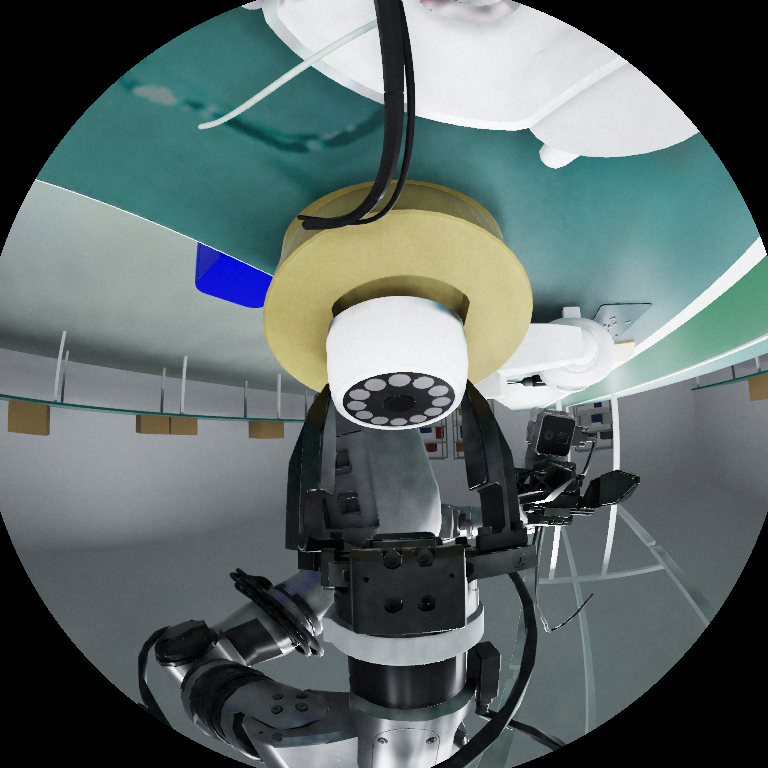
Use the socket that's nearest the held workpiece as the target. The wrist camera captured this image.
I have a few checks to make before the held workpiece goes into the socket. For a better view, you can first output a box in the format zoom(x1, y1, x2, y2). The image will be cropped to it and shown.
zoom(270, 190, 550, 470)
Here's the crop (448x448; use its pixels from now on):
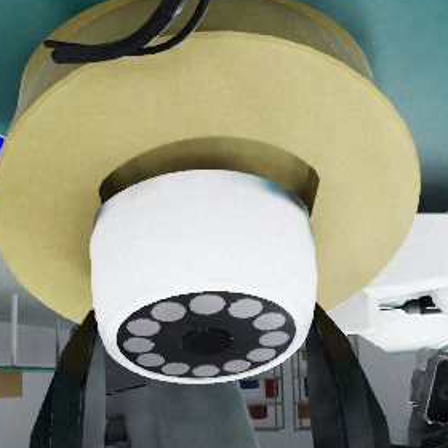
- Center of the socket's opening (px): [210, 242]
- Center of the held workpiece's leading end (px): [201, 264]
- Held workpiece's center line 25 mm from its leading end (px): [205, 330]
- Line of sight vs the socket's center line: 48.9 degrees
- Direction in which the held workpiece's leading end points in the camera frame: [-0.03, -0.84, 0.54]
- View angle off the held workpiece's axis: 51.7 degrees
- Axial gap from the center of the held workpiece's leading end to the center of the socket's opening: 3.3 mm
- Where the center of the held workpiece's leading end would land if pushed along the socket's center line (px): [200, 257]
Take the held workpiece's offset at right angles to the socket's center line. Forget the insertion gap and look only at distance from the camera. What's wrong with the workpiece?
Too far from the camera.
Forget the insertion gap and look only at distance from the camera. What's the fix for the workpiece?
Move it toward the camera.
